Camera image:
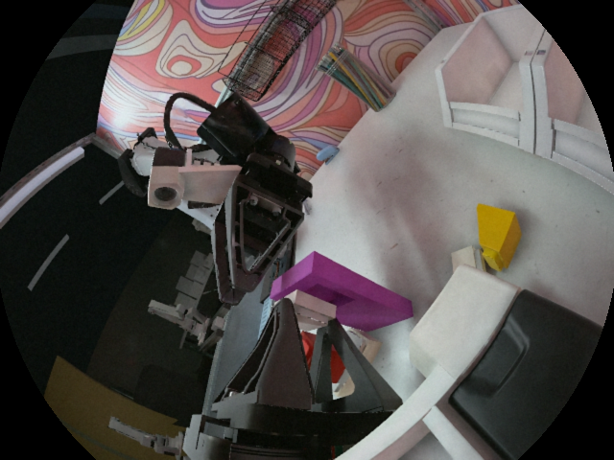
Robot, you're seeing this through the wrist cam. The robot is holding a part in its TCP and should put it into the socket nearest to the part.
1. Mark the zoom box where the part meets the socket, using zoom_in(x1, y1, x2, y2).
zoom_in(210, 230, 390, 410)
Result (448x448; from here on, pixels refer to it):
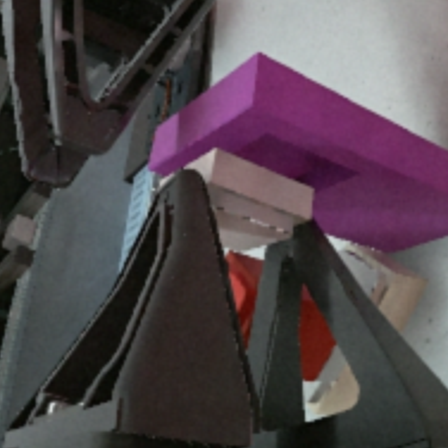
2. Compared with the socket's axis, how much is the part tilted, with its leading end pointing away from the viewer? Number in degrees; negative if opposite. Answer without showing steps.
0
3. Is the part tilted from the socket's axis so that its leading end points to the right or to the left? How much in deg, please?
right, 2 deg
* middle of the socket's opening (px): (278, 173)
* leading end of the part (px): (234, 185)
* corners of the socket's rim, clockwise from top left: (198, 171), (267, 133), (361, 173), (286, 204)
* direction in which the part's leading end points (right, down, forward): [0.14, -0.71, 0.69]
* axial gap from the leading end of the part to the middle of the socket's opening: 4.7 mm
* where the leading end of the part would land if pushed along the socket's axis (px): (236, 170)
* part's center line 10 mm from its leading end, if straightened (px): (230, 217)
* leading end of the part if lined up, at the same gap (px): (277, 188)
